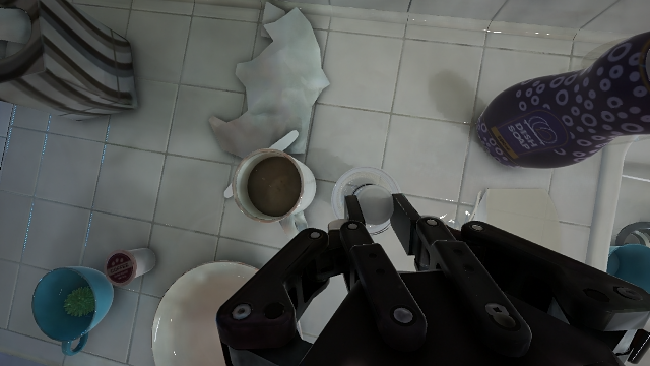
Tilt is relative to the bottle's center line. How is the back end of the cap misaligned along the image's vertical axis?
Tilted up
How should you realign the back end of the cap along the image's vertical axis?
Tilt it down
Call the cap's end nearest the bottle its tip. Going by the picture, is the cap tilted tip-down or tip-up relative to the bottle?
tip-down
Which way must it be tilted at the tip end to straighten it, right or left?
right
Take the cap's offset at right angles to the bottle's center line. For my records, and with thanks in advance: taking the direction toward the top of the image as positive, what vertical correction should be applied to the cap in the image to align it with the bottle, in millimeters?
+2.0 mm
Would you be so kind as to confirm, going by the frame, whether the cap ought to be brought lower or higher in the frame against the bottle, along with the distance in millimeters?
Higher, 2.0 mm
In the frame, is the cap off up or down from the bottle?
down
